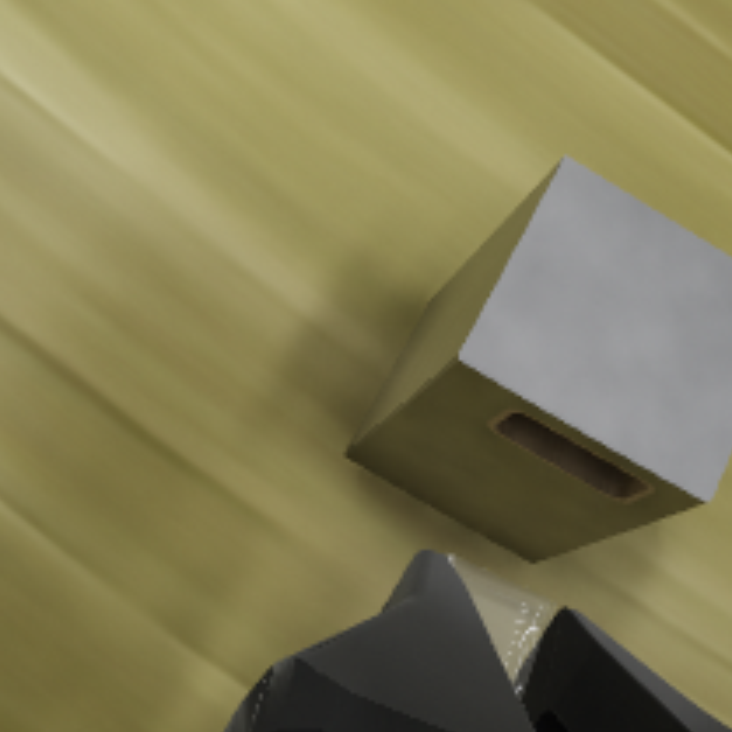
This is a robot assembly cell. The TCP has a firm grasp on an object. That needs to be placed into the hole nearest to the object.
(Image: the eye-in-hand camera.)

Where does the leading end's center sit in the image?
[489, 579]
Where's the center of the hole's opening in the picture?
[570, 457]
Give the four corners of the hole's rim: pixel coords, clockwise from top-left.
[490, 428], [518, 409], [652, 487], [618, 501]
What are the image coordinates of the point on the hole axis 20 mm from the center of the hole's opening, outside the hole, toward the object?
[504, 590]
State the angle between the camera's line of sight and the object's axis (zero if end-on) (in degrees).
75°
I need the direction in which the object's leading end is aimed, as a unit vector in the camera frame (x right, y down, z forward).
[0.31, -0.75, 0.58]
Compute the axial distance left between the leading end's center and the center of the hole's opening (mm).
21 mm
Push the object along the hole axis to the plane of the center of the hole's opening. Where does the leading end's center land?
[560, 436]
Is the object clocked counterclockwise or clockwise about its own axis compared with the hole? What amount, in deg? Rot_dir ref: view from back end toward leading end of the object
Clockwise, 8°
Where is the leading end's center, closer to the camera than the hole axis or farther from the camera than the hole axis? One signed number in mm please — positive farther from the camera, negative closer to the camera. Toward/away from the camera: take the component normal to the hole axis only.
-6
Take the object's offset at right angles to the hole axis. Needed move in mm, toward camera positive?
-6 mm
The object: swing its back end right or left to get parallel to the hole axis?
Left
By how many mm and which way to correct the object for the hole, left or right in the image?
2 mm right
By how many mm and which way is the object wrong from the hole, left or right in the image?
2 mm left
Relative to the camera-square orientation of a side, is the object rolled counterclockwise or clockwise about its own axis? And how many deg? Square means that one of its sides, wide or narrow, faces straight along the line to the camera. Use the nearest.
Clockwise, 23°
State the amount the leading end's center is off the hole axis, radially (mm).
6 mm
